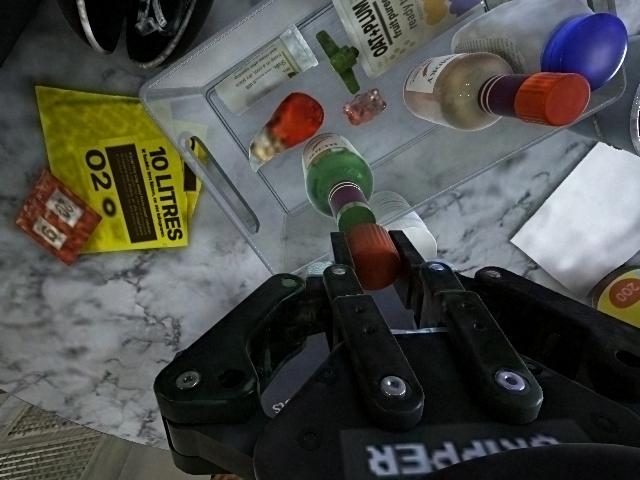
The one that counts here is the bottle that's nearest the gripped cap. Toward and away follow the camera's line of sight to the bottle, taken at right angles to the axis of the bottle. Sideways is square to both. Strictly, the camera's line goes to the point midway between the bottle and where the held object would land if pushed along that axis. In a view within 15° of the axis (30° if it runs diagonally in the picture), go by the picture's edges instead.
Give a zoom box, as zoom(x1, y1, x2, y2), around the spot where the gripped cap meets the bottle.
zoom(280, 170, 400, 290)
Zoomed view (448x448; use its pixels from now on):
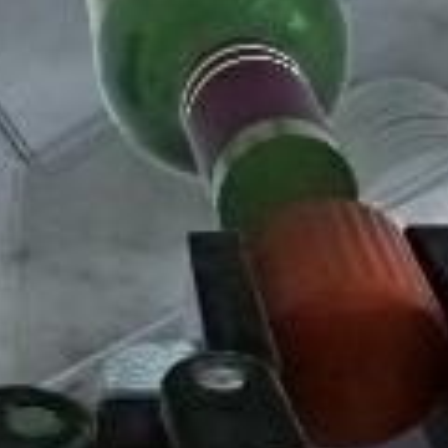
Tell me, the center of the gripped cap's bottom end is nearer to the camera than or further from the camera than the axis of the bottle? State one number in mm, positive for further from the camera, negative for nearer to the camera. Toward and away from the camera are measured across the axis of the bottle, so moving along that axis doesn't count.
2.0
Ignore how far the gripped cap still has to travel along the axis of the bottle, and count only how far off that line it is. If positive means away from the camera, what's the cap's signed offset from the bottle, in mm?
+2.0 mm
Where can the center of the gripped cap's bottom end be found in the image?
(321, 280)
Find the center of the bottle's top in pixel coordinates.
(287, 202)
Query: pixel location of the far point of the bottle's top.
(313, 260)
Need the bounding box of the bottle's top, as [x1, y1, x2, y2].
[217, 134, 358, 266]
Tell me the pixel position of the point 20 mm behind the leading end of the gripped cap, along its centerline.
(351, 364)
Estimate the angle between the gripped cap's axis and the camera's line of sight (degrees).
31°
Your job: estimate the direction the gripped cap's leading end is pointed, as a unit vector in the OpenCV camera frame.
[-0.06, -0.47, 0.88]
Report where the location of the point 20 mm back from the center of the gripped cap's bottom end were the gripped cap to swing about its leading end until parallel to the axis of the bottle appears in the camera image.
(354, 356)
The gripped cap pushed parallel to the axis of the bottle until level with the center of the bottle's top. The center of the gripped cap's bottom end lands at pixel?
(292, 213)
